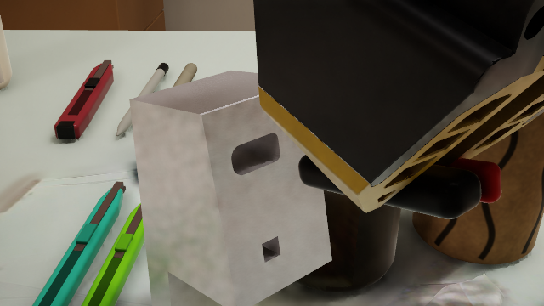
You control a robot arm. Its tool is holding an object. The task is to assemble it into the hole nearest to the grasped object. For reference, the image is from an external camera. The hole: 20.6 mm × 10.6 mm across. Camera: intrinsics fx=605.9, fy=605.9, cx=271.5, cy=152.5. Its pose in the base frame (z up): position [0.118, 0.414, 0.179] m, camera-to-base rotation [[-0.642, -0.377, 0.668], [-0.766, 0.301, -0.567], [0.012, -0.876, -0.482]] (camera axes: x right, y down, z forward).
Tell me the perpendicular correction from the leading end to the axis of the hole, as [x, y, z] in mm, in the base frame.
[-0.7, -0.1, -3.1]

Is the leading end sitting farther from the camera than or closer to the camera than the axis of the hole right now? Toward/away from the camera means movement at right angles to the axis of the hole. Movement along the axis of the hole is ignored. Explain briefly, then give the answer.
Leading end at (318, 162), hole at (256, 154)
Gap along the axis ≈ 31.7 mm
Pushed straight in, it lands at (254, 145)
Its miss has a component of 3.7 px closer to the camera
Scale that way ≈ 2.28 px/mm
Offset = 3.7 / 2.28 = 1.6 mm
=> closer

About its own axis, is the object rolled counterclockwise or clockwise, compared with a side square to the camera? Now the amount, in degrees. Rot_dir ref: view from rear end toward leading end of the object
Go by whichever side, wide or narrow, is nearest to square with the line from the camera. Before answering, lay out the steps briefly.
Across its leading end, its midline runs from (316, 146) to (320, 176)
Square to the camera, that would run from (321, 146) to (315, 177)
So it's rolled about 24° counterclockwise
=> counterclockwise, 24°

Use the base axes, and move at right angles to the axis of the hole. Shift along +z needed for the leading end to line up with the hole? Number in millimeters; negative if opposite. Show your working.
Move down in the image ≈ 2.7 mm, along [-0.20, 0.49, -0.85]
Move farther from the camera ≈ 1.6 mm, along [-0.11, -0.87, -0.47]
z: 2.7 × -0.85 + 1.6 × -0.47 = -3.0 mm
=> -3.0

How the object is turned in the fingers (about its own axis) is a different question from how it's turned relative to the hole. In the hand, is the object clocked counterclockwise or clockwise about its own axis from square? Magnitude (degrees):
counterclockwise, 2°

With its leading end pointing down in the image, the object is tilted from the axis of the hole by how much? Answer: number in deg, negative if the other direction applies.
3

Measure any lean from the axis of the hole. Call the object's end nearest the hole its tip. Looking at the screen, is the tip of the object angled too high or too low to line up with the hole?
Too low
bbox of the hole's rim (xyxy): [231, 132, 280, 175]
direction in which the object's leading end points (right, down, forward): [-0.64, -0.12, 0.76]
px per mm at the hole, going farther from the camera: 2.3
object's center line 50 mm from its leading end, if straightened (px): (462, 198)
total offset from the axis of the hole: 3.1 mm
